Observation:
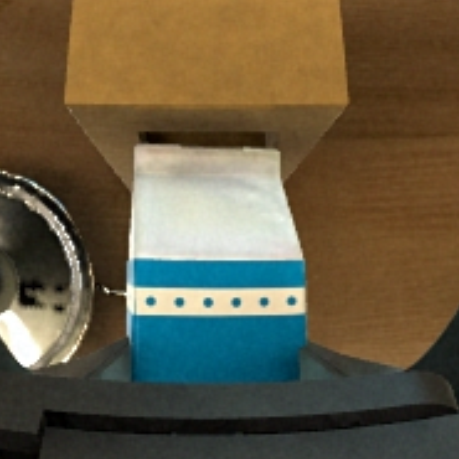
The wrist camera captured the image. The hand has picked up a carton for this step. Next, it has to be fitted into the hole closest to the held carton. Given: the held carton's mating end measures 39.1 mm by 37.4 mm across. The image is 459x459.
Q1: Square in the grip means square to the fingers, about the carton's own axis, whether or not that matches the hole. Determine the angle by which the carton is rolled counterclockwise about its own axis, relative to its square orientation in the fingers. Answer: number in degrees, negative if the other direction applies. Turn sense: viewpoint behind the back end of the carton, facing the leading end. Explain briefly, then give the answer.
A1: Across its leading end, its midline runs from (136, 143) to (277, 147)
Square in the fingers, that would run from (136, 145) to (279, 145)
So it's rolled about 8° clockwise
Final answer: -8
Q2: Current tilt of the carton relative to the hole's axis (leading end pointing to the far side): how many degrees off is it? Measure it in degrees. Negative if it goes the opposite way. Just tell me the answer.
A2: 0
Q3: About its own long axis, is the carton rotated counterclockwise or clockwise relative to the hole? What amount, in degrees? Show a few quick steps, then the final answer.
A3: Across its leading end, its midline runs from (136, 143) to (277, 147)
Matched to the hole, that would run from (136, 145) to (279, 145)
So it's rolled about 7° clockwise
Final answer: 7° clockwise
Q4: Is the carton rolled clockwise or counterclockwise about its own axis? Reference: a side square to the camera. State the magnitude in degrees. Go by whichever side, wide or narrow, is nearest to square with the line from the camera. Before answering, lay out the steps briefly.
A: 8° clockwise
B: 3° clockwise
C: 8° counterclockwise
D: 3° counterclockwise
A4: Across its leading end, its midline runs from (136, 143) to (277, 147)
Square to the camera, that would run from (136, 145) to (279, 145)
So it's rolled about 8° clockwise
Final answer: A
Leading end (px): (207, 146)
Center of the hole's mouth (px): (207, 147)
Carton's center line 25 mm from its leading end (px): (208, 241)
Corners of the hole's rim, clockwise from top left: (134, 131), (281, 131), (266, 158), (146, 158)
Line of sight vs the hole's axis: 78°
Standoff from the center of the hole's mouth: 5.2 mm
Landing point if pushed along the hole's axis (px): (207, 127)
